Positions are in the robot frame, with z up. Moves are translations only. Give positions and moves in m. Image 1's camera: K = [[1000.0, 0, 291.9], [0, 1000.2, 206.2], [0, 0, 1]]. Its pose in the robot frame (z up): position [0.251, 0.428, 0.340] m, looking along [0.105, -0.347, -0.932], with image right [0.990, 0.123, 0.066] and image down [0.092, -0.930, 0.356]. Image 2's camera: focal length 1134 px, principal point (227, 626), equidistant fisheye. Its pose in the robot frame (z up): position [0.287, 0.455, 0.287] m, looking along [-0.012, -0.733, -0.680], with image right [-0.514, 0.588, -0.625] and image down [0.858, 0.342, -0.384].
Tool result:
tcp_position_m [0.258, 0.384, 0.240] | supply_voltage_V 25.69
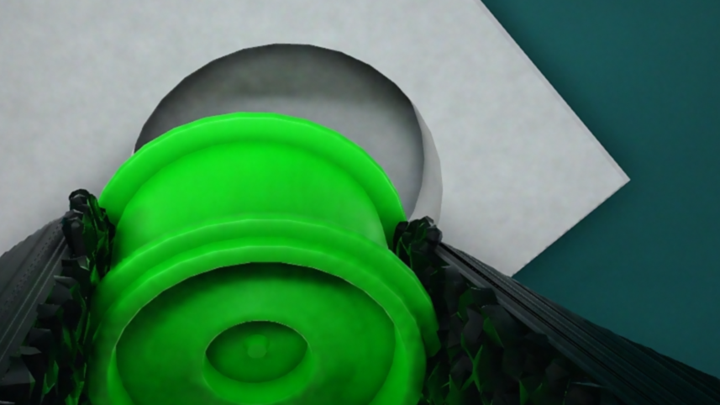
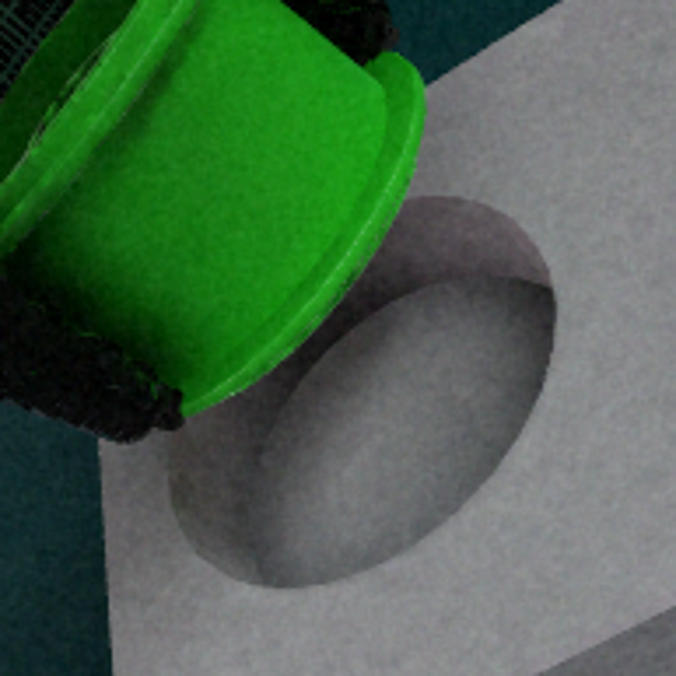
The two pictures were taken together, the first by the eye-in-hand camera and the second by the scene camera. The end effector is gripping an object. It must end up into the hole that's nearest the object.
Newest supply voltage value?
25.69 V

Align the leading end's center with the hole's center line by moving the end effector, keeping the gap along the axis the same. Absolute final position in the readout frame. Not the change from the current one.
[0.263, 0.385, 0.240]

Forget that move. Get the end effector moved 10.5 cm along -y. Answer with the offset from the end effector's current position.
[0.000, -0.105, 0.000]
